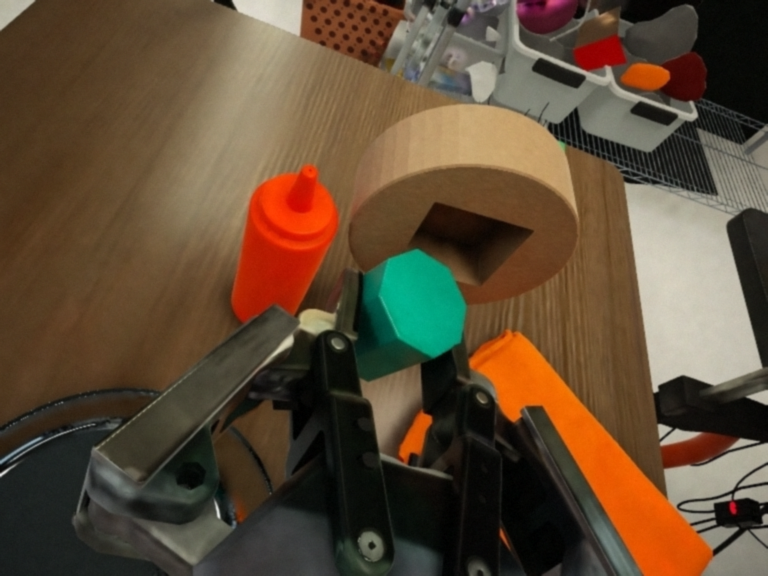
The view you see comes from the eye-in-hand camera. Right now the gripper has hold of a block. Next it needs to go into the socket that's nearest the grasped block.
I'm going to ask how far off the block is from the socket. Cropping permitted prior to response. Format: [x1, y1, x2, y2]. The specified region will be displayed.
[140, 60, 530, 450]
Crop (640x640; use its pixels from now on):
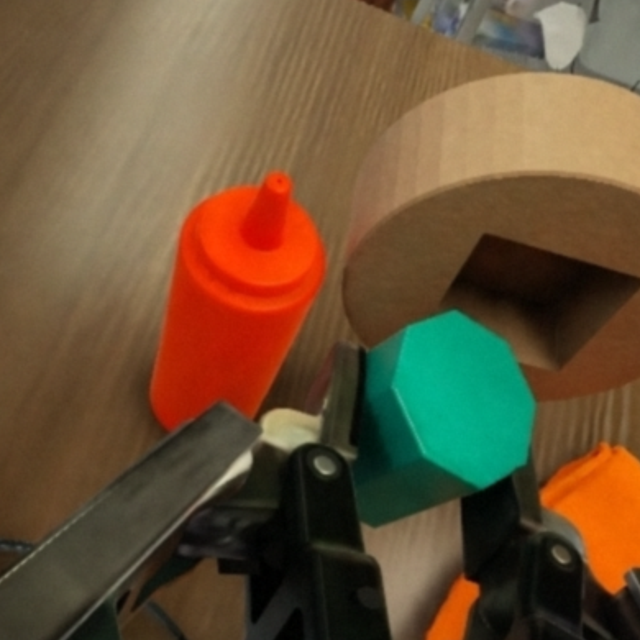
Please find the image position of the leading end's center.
(429, 356)
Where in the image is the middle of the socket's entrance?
(525, 310)
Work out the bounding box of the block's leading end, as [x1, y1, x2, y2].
[354, 305, 513, 399]
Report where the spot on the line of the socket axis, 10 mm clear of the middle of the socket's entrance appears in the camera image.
(525, 343)
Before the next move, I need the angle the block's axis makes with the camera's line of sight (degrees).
56°
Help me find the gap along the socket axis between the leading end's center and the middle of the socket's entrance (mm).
15.7 mm
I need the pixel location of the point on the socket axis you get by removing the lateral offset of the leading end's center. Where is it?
(526, 362)
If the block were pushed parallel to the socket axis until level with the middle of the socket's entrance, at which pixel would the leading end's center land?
(432, 305)
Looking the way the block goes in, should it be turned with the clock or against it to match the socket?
Against it
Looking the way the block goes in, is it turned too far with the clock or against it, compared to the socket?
With it
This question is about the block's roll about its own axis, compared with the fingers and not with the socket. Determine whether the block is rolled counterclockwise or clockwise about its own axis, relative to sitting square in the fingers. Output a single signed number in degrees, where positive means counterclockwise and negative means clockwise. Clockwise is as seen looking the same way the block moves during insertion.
-12
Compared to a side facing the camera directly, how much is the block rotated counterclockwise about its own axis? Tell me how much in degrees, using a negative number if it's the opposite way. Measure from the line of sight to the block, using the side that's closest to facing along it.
-31
